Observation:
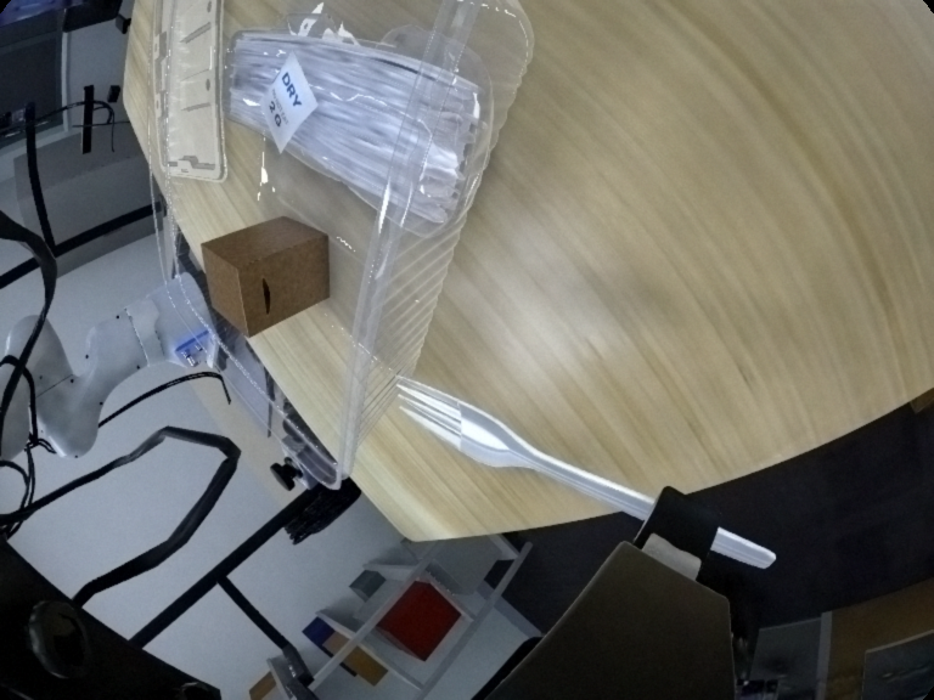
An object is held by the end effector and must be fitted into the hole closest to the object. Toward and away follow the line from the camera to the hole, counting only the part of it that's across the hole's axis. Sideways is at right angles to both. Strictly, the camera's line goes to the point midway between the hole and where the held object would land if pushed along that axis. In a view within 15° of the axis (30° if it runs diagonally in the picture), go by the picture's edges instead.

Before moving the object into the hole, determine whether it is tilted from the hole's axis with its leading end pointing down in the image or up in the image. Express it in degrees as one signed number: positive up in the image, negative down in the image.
-3
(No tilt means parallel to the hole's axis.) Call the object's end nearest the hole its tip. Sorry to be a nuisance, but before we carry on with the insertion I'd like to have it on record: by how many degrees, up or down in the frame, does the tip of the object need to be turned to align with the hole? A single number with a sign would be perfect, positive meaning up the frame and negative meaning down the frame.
+3°
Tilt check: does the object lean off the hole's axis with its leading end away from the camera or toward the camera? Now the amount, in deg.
Away, 11°
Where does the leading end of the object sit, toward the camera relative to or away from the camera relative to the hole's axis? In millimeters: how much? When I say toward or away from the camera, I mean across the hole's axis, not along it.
Toward, 16.1 mm
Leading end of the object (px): (397, 390)
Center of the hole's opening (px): (267, 295)
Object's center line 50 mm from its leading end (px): (491, 439)
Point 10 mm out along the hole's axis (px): (275, 301)
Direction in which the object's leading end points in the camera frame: [-0.79, -0.31, 0.52]
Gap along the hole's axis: 126.1 mm
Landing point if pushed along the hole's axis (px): (248, 290)
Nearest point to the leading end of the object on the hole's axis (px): (414, 391)
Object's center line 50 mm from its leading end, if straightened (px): (494, 449)
